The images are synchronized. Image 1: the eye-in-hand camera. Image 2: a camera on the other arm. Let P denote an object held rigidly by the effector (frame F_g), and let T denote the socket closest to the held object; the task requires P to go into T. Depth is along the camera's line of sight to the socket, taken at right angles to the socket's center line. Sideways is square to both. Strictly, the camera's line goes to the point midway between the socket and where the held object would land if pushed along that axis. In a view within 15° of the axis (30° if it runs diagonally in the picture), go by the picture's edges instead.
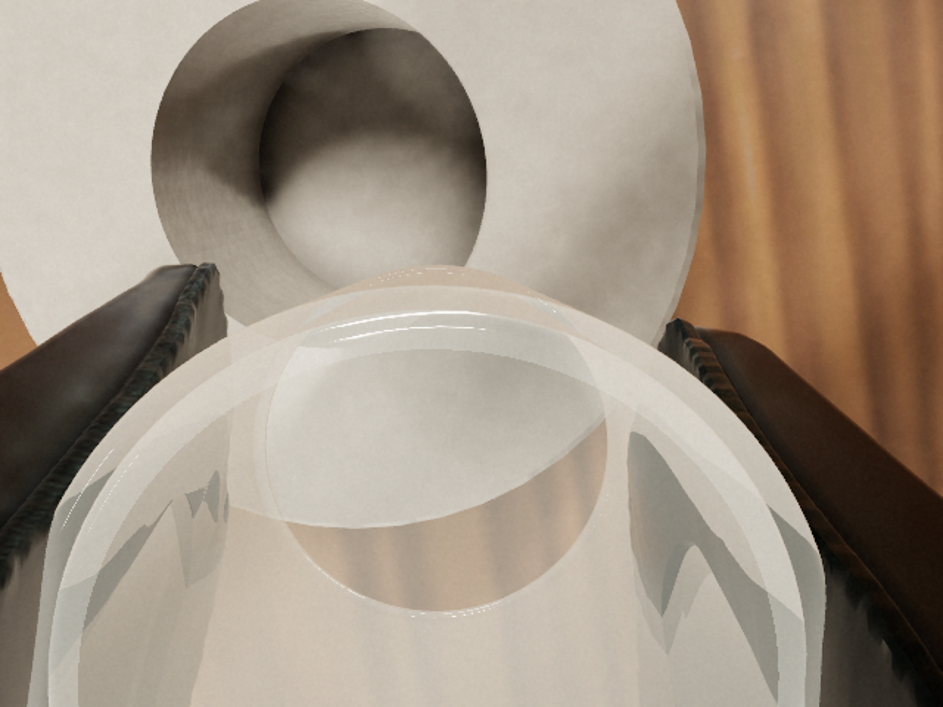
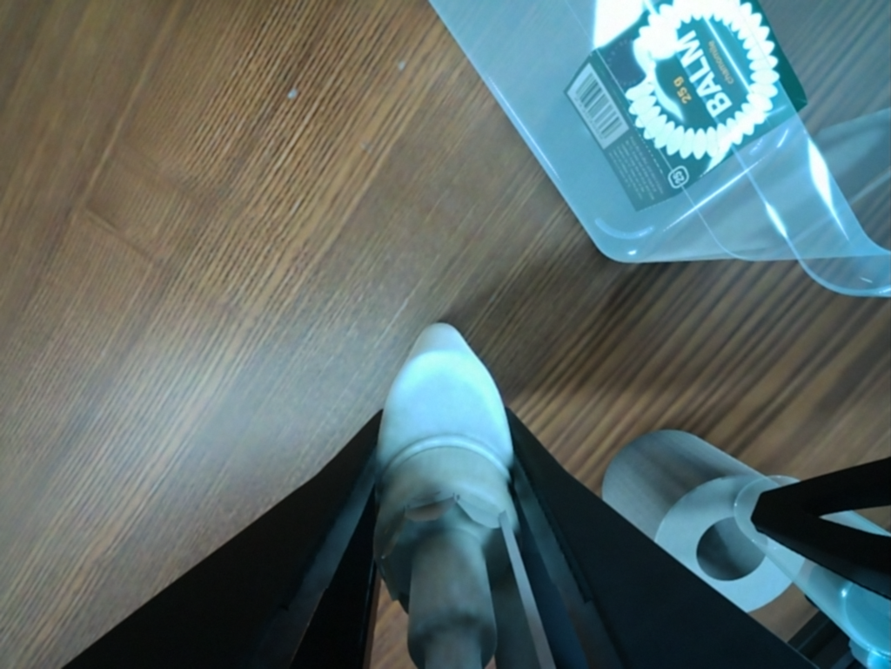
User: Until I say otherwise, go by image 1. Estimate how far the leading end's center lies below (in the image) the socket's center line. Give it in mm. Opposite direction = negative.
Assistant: 21

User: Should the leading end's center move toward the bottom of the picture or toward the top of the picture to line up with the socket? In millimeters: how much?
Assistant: 21 mm up

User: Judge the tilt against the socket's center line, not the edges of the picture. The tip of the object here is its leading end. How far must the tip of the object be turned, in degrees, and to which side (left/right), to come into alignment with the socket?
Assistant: 11 degrees, right

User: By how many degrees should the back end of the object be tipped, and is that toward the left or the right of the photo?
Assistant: 11°, toward the left.

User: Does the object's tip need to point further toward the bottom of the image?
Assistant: No

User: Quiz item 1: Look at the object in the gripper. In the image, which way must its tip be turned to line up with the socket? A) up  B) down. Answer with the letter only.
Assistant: A
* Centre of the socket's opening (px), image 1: [314, 178]
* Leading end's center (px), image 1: [437, 446]
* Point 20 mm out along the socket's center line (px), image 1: [214, 191]
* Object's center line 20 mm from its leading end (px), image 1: [436, 521]
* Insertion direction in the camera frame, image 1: [0.16, -0.23, 0.96]
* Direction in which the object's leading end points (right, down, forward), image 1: [-0.03, -0.12, 0.99]
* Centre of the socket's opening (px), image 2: [732, 549]
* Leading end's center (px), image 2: [778, 512]
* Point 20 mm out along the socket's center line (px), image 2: [782, 594]
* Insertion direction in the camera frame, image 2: [-0.02, -0.14, 0.99]
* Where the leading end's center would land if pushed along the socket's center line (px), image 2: [756, 497]
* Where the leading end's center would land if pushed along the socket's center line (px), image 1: [456, 415]

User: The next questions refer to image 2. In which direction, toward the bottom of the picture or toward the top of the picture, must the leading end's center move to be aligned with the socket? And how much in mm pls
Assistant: 23 mm down

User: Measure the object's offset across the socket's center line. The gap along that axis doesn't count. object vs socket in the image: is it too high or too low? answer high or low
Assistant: high
